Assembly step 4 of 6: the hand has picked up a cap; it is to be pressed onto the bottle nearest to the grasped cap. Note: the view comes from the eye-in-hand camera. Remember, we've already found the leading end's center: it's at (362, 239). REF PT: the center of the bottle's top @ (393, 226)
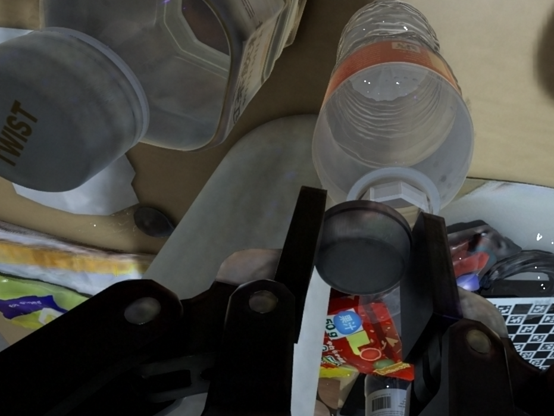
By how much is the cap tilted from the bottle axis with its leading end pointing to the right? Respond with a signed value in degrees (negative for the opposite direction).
1

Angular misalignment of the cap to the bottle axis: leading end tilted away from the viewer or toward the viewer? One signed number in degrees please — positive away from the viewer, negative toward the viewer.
-3

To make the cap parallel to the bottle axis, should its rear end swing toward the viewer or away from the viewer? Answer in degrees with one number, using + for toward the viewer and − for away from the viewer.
3
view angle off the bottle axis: 39 degrees
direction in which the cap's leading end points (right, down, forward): [0.07, -0.70, 0.71]
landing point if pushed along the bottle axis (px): (363, 225)
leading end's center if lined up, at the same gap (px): (394, 240)
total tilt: 3 degrees
